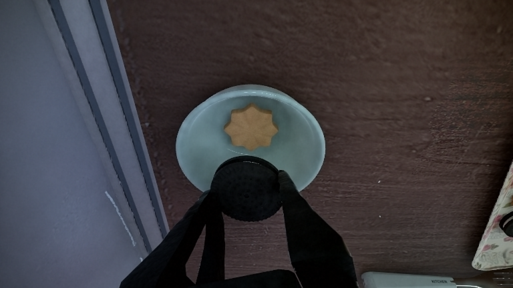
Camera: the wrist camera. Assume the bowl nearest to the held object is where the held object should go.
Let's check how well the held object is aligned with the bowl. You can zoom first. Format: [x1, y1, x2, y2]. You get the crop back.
[140, 38, 390, 288]
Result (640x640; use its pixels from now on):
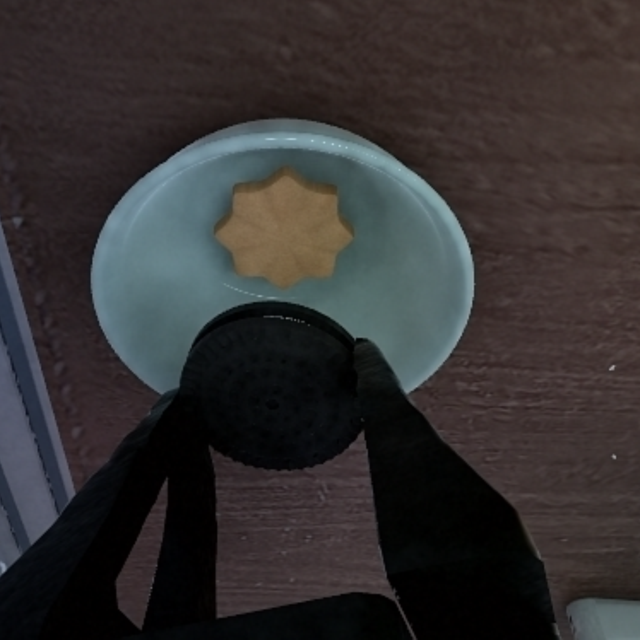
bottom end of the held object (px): (277, 374)
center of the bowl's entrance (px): (283, 308)
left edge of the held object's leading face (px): (188, 367)
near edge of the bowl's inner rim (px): (286, 147)
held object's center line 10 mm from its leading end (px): (272, 401)
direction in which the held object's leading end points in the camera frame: [0.09, -0.51, 0.86]
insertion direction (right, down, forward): [-0.01, -0.61, 0.79]
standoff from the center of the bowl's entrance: 25 mm
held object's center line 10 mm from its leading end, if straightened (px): (277, 405)
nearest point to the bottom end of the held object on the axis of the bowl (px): (282, 373)
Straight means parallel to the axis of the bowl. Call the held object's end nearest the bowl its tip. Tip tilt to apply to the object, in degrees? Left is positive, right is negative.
+5.9°
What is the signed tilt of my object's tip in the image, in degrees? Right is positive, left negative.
5.9°
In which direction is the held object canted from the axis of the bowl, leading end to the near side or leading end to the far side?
far side
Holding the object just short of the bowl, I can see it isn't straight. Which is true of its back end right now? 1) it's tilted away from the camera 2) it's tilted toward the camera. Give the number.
2
